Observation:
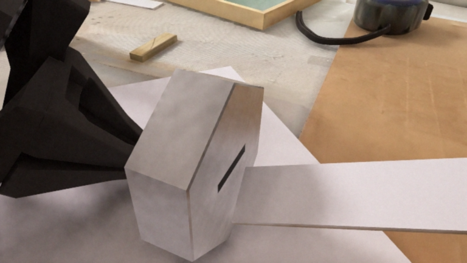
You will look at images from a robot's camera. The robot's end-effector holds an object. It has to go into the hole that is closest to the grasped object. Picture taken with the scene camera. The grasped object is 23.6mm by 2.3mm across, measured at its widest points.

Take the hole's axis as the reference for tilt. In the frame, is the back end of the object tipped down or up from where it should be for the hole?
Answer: up
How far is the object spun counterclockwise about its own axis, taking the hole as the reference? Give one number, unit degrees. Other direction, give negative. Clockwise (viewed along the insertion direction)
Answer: 15
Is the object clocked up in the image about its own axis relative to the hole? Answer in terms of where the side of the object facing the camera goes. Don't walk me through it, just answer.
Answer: No
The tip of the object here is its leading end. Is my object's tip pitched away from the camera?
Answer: Yes.
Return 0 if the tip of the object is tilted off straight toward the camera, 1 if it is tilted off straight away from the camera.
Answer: 1
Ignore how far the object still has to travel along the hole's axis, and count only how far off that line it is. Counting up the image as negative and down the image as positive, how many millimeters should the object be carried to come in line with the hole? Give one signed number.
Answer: -9 mm
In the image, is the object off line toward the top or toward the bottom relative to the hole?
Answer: Toward the bottom
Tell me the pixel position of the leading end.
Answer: [239, 194]
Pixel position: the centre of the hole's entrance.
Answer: [232, 166]
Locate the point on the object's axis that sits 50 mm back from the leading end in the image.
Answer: [383, 194]
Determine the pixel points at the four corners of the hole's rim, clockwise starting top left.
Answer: [245, 143], [244, 151], [217, 193], [217, 185]
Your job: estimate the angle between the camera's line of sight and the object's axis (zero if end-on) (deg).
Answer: 64°
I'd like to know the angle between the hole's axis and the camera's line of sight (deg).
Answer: 74°
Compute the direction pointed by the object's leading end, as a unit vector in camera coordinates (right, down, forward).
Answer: [-0.89, 0.09, 0.45]
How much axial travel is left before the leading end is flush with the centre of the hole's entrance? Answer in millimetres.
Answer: 6 mm
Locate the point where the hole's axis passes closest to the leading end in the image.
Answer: [247, 171]
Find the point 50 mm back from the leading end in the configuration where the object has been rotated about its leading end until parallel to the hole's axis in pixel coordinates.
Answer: [377, 243]
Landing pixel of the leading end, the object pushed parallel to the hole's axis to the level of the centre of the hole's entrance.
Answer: [225, 189]
